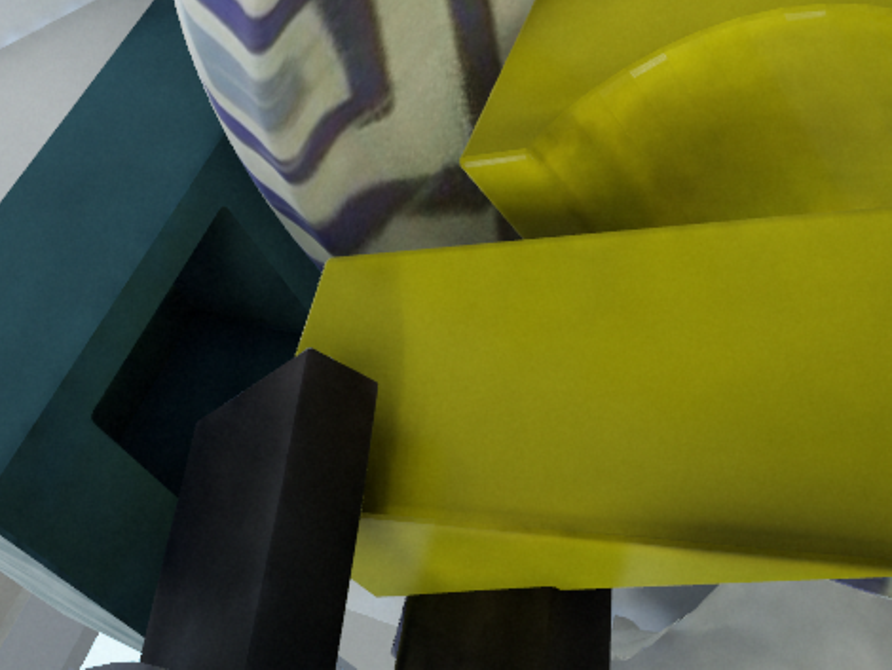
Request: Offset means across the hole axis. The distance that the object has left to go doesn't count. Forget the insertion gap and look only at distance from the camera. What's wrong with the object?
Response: Too close to the camera.

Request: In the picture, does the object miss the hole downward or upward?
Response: It misses downward in the picture.

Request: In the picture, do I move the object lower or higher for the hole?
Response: Move it higher in the picture.

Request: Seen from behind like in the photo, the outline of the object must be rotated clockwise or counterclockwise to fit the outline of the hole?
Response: clockwise

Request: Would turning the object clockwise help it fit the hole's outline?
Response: Yes.

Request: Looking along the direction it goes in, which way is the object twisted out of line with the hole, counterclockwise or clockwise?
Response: It's twisted 4° counterclockwise out of line.

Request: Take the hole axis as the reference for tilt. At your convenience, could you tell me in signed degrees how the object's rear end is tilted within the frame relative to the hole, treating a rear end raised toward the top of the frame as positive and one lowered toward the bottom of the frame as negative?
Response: +10°
